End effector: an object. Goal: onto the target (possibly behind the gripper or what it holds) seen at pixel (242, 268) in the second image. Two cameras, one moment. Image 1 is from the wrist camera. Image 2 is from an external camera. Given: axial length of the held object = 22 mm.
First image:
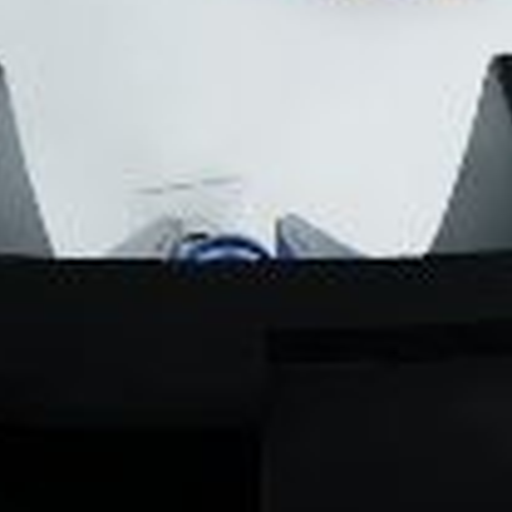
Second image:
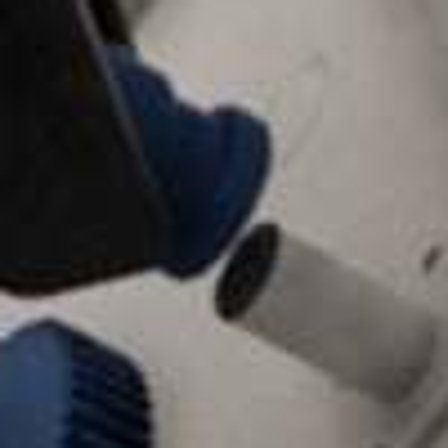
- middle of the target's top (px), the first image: (200, 263)
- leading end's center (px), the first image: (228, 283)
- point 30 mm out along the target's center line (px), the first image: (203, 312)
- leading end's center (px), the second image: (222, 202)
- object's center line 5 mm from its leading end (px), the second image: (168, 173)
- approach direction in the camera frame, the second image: [0.86, 0.48, 0.19]
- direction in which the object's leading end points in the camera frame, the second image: [0.86, 0.47, 0.21]
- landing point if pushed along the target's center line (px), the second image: (256, 220)
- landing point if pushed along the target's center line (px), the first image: (228, 278)
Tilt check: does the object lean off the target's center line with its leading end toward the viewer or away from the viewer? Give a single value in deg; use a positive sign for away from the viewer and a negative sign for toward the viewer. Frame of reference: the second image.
1
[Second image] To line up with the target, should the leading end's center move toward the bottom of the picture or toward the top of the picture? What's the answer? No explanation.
down
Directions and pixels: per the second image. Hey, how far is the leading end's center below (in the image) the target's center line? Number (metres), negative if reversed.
-0.004
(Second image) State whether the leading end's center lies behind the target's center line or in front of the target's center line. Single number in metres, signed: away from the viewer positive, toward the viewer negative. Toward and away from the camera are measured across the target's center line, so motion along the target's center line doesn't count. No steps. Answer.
0.002
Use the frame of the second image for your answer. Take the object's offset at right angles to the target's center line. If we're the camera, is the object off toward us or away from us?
away from us
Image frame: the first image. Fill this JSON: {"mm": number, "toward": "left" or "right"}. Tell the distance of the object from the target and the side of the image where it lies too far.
{"mm": 4, "toward": "right"}
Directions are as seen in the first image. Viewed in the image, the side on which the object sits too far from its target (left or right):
Right
